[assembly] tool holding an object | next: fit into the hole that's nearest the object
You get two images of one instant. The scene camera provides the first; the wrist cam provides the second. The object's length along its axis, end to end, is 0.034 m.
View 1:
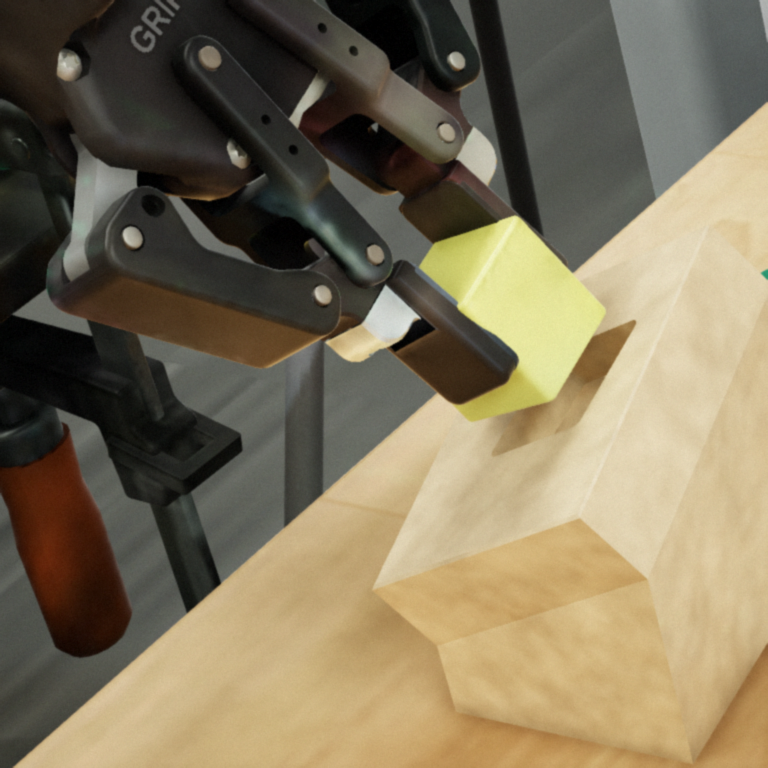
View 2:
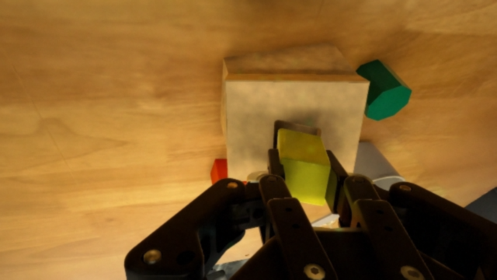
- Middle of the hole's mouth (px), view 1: (563, 388)
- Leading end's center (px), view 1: (538, 367)
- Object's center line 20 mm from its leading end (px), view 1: (485, 311)
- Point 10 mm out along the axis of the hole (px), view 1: (534, 362)
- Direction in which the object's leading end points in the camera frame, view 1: [0.64, 0.64, 0.43]
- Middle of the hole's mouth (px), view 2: (296, 145)
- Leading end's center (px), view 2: (297, 150)
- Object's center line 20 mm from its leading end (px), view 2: (301, 168)
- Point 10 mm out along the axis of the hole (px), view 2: (298, 152)
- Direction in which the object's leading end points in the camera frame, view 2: [0.05, -0.50, 0.87]
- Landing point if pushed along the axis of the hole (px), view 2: (296, 145)
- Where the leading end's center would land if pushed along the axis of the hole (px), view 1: (562, 389)
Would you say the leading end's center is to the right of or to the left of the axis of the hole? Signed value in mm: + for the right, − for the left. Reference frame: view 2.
0
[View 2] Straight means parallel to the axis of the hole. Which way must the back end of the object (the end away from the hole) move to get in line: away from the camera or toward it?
Toward it
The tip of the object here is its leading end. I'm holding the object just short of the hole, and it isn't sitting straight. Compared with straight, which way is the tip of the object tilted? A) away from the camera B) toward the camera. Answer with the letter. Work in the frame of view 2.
B
